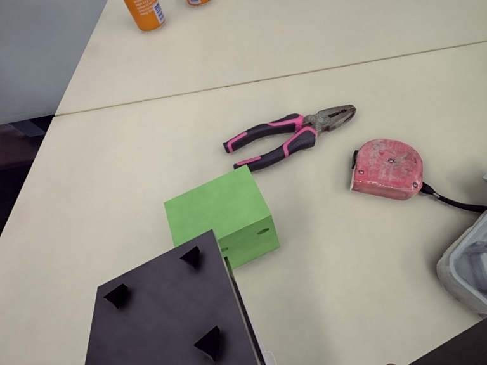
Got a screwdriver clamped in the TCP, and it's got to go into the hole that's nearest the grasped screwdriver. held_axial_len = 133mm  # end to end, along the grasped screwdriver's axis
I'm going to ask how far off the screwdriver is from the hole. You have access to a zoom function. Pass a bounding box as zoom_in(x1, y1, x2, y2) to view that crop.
zoom_in(170, 210, 270, 310)
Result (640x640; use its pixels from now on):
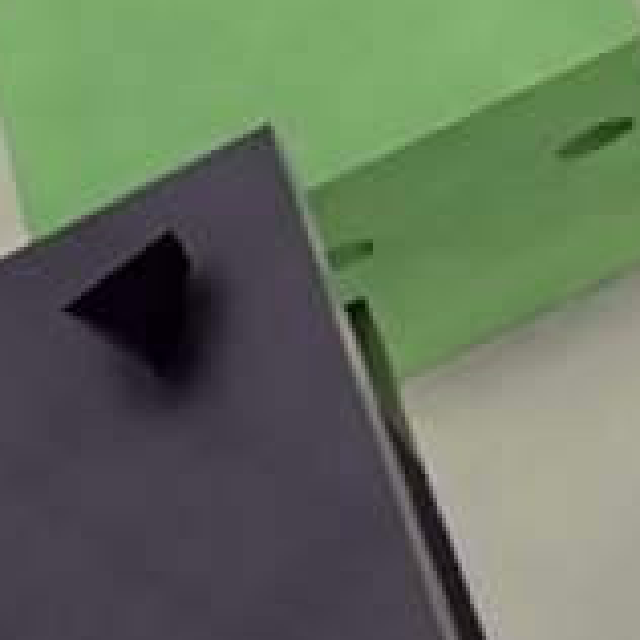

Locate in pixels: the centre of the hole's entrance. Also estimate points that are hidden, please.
(336, 260)

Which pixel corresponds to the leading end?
(350, 303)

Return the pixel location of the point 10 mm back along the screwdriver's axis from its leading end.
(378, 382)

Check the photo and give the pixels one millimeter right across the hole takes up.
9.6

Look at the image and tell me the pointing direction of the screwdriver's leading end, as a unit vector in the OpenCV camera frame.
[-0.34, -0.53, 0.78]

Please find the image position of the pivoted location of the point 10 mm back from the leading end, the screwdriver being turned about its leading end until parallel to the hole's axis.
(383, 396)

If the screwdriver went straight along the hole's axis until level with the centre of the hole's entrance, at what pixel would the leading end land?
(335, 260)

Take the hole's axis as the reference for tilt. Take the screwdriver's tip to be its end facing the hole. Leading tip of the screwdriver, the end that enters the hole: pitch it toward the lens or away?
Toward the lens

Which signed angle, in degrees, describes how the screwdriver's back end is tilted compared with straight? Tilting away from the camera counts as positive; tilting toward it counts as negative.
-22°
